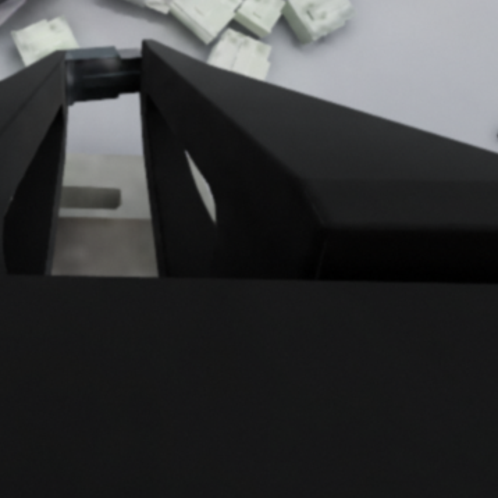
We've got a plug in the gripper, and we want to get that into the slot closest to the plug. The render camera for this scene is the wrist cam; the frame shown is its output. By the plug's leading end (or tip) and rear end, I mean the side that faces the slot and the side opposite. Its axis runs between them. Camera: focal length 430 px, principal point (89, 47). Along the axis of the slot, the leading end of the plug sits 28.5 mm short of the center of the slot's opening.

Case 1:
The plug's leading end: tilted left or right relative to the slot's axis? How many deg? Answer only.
right, 1°
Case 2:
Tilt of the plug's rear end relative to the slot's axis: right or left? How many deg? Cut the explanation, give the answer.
left, 1°
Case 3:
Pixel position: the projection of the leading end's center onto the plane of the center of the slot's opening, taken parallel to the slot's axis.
(99, 197)
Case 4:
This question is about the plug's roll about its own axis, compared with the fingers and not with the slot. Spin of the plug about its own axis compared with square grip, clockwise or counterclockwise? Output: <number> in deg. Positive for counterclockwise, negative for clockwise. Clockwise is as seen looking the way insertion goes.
12
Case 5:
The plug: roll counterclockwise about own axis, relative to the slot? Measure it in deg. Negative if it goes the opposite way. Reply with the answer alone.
11
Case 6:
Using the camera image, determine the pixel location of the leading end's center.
(103, 95)
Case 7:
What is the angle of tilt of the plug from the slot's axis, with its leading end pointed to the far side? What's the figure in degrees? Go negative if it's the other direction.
11
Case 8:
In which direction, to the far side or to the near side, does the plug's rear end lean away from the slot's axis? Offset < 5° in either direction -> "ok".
near side
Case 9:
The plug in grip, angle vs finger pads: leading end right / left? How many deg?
left, 1°
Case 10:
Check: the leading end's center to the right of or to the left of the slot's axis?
right
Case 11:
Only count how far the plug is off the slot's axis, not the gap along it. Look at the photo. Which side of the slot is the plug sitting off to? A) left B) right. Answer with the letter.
B
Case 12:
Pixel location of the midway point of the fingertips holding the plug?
(103, 67)
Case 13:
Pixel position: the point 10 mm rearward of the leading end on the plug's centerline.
(103, 59)
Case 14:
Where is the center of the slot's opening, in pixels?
(79, 197)
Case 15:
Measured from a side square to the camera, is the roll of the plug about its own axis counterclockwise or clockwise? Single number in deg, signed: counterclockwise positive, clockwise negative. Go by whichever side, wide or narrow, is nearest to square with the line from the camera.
13
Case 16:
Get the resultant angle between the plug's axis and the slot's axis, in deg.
11°
